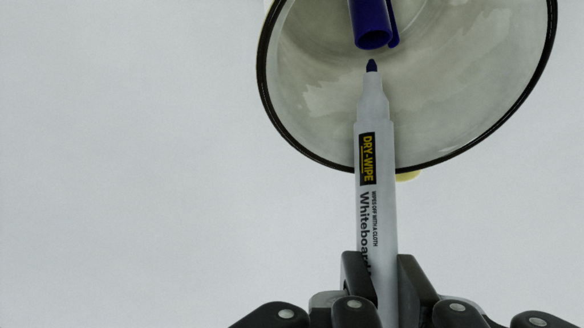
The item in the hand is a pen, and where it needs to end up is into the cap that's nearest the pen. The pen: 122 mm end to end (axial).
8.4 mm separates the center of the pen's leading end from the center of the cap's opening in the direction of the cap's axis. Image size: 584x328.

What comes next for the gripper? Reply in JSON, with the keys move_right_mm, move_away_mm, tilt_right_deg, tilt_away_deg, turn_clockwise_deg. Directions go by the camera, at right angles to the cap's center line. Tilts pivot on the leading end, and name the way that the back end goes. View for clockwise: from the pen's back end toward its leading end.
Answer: {"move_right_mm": 2.3, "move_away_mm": 0.0, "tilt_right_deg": 8, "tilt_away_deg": 0, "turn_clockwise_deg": 0}

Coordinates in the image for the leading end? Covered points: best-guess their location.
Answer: (371, 58)

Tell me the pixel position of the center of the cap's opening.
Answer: (373, 39)

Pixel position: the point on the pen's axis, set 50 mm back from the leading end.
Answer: (374, 178)

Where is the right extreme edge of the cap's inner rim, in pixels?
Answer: (389, 35)

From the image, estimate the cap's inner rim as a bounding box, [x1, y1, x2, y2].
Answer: [357, 30, 389, 48]

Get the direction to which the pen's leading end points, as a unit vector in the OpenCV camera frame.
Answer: [0.02, -0.96, 0.28]

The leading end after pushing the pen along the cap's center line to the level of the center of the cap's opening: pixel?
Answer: (368, 41)

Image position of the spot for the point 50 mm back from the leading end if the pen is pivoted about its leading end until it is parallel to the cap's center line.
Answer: (392, 176)

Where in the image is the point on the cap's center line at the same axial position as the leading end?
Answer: (377, 57)

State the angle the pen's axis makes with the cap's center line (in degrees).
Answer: 8°
